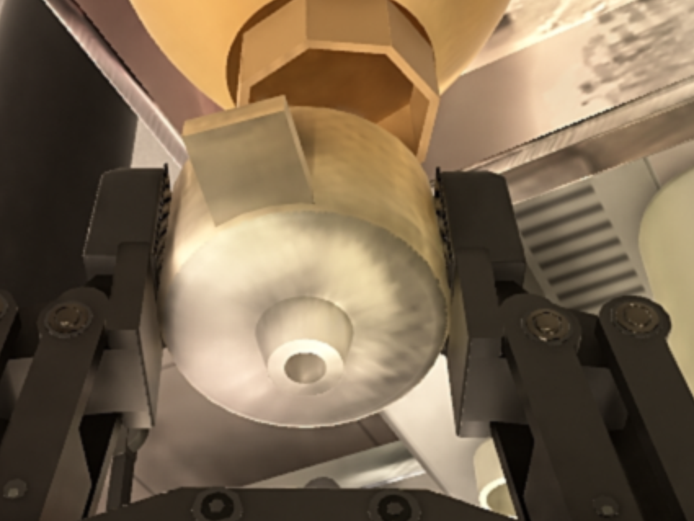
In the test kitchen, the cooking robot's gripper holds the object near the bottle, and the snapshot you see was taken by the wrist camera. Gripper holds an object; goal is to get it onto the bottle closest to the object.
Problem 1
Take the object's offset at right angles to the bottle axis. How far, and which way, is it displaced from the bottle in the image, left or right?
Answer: 5.4 mm left
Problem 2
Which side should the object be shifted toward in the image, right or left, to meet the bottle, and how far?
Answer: Right, 5.4 mm
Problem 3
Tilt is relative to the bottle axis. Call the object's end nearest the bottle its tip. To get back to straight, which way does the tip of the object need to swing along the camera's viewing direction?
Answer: Toward the camera
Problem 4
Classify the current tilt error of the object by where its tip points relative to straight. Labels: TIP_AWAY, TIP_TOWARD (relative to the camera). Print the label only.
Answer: TIP_AWAY
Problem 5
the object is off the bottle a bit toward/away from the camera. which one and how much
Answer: away, 1.9 mm
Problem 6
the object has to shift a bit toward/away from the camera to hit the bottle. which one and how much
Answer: toward, 1.9 mm
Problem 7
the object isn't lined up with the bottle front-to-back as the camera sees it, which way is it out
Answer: back, away from the camera
